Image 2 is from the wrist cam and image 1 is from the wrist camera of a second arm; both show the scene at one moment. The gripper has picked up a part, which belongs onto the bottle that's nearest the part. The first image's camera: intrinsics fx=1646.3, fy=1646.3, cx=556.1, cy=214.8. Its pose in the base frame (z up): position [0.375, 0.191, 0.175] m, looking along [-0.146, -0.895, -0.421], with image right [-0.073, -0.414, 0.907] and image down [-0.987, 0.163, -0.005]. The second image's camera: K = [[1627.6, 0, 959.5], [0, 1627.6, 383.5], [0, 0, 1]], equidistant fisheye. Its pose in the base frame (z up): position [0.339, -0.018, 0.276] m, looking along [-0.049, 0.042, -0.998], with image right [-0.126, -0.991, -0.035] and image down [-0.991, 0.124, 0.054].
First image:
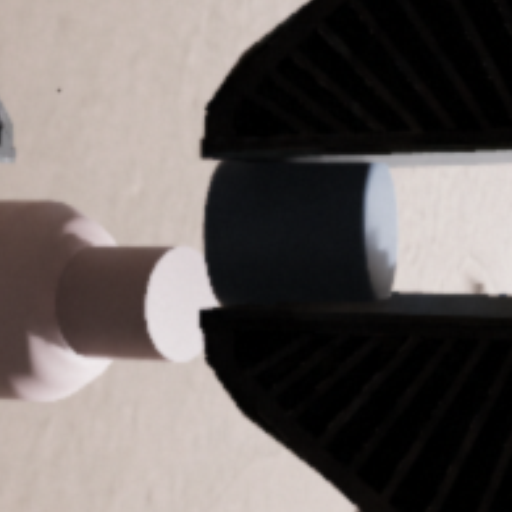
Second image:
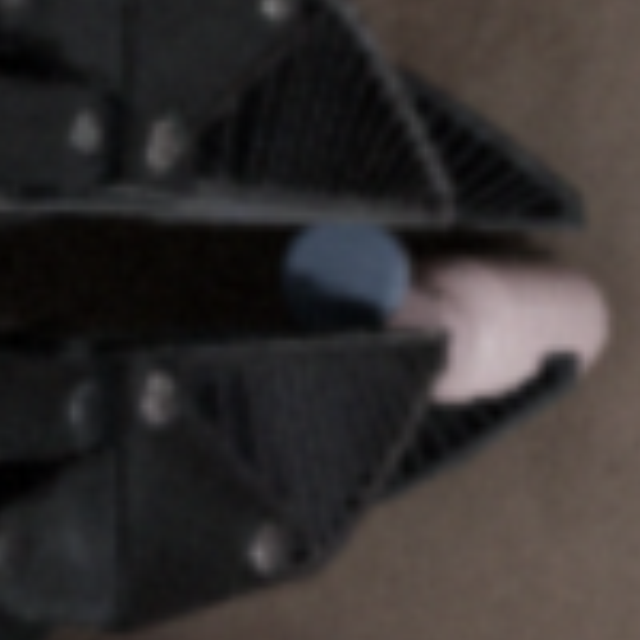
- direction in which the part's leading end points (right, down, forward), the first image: [-0.99, 0.01, 0.13]
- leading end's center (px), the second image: (352, 277)
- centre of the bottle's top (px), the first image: (183, 304)
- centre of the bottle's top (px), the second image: (404, 331)
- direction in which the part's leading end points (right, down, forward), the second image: [-0.27, -0.06, 0.96]
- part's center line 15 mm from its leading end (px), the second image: (339, 276)
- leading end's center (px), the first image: (226, 233)
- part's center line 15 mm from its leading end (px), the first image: (382, 232)
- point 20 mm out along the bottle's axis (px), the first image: (356, 307)
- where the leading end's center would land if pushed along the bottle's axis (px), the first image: (155, 233)
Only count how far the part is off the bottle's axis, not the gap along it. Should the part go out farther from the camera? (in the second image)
No
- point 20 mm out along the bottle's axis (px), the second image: (345, 335)
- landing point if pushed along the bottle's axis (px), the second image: (377, 277)
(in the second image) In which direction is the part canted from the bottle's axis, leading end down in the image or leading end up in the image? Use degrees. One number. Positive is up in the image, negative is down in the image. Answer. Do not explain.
1
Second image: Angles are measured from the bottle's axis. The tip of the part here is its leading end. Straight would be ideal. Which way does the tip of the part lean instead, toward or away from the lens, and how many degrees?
Away from the lens, 17°
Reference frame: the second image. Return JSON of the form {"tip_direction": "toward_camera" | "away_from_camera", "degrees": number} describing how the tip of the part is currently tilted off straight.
{"tip_direction": "away_from_camera", "degrees": 17}
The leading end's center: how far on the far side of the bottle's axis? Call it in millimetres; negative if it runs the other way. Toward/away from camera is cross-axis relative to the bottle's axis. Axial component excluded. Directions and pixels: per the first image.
-4.5
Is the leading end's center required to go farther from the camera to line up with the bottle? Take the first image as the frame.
yes
